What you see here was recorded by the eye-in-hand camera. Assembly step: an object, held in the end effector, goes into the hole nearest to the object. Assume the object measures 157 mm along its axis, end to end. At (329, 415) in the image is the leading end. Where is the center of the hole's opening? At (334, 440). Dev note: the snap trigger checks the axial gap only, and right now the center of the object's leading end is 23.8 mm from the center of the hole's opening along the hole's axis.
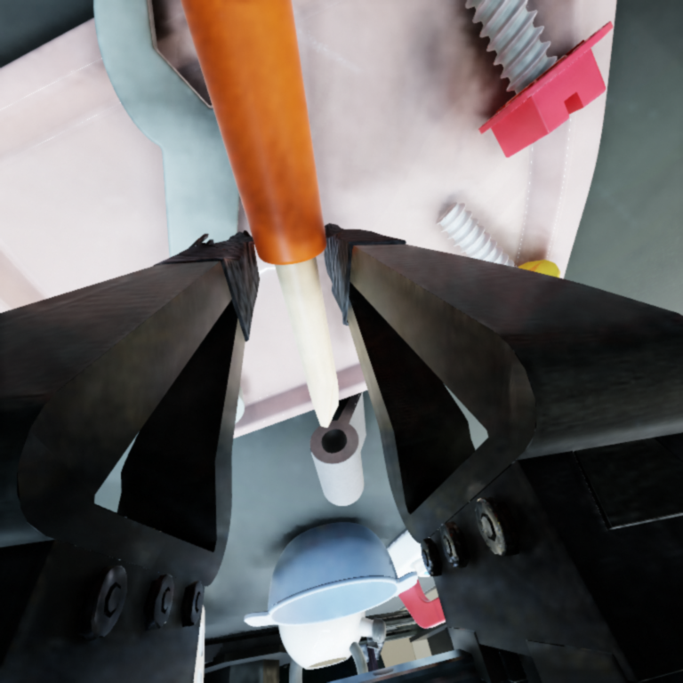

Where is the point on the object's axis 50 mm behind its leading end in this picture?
(310, 328)

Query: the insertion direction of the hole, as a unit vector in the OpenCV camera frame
[0.10, 0.78, 0.62]

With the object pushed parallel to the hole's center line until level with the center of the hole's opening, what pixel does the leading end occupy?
(335, 445)

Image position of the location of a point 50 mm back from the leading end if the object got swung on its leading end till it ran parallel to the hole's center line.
(311, 326)

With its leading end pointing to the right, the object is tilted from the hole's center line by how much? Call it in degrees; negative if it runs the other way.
0.7

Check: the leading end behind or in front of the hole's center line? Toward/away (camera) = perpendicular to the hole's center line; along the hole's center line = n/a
In front

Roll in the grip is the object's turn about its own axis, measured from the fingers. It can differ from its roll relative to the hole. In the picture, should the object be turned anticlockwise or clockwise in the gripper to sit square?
anticlockwise

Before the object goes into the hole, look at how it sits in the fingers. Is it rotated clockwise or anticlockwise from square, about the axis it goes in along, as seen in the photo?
It's rotated clockwise from square.

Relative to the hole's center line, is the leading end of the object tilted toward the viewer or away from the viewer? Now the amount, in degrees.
Away, 0.8 deg

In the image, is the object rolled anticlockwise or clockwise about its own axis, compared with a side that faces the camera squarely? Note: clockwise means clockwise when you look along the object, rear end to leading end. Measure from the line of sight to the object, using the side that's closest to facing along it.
Clockwise
